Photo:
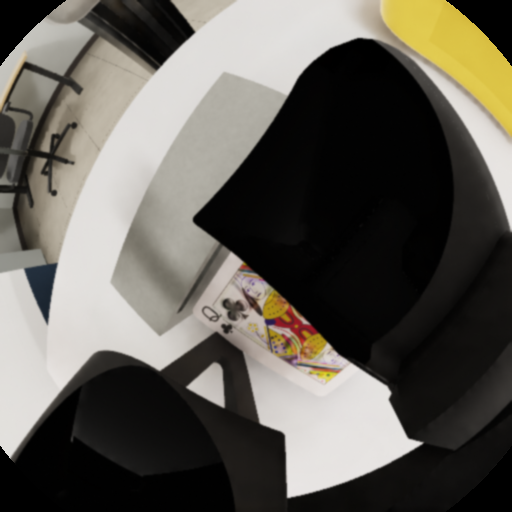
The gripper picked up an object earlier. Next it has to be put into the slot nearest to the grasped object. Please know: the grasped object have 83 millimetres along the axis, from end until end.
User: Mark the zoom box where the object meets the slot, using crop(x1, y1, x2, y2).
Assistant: crop(90, 140, 380, 430)
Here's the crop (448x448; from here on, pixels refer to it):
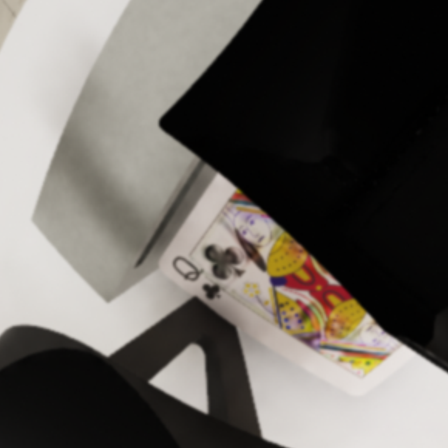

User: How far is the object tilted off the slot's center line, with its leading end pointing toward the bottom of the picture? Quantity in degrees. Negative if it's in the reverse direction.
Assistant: +1.9

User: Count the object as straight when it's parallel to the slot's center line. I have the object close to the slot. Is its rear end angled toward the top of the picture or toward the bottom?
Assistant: Top

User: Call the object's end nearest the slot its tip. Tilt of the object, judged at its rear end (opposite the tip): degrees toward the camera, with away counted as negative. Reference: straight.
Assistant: -6.7°
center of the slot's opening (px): [186, 187]
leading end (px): [199, 199]
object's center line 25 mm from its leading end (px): [272, 253]
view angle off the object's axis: 83.6°
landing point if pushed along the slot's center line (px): [190, 192]
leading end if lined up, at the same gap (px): [196, 196]
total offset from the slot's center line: 5.4 mm
